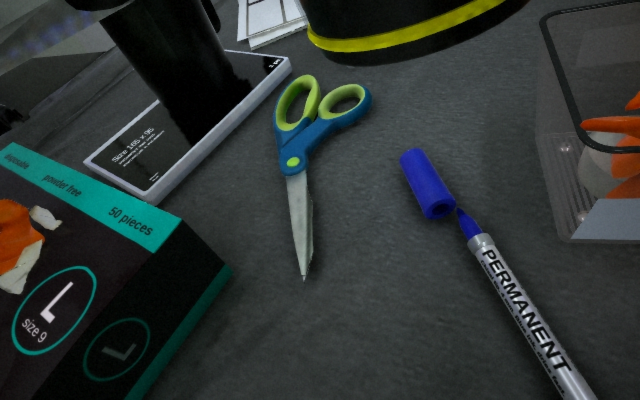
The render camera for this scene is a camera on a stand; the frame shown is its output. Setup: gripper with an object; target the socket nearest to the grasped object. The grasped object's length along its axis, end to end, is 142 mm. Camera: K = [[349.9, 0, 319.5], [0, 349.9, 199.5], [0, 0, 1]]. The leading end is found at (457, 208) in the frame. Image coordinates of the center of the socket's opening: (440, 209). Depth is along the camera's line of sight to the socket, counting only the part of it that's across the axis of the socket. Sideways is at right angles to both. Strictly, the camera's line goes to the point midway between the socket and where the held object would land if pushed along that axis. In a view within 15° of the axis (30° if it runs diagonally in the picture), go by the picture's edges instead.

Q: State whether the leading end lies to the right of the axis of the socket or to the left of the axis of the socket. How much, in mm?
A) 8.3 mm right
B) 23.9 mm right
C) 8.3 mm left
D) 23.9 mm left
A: A

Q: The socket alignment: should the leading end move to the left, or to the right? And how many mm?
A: Left, 8.3 mm

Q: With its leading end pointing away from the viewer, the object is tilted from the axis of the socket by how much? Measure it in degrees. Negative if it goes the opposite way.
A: +1

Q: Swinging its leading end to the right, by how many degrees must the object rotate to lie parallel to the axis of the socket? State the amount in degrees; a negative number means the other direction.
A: +2

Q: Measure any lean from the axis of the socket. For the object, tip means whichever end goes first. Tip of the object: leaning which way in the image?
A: Left
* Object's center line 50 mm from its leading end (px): (506, 285)
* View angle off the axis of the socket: 58°
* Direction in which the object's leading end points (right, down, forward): [-0.21, -0.72, 0.66]
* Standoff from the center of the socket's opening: 2.5 mm
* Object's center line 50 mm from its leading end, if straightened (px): (504, 287)
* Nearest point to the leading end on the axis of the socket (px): (442, 212)
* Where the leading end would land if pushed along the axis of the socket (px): (455, 205)
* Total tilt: 2°
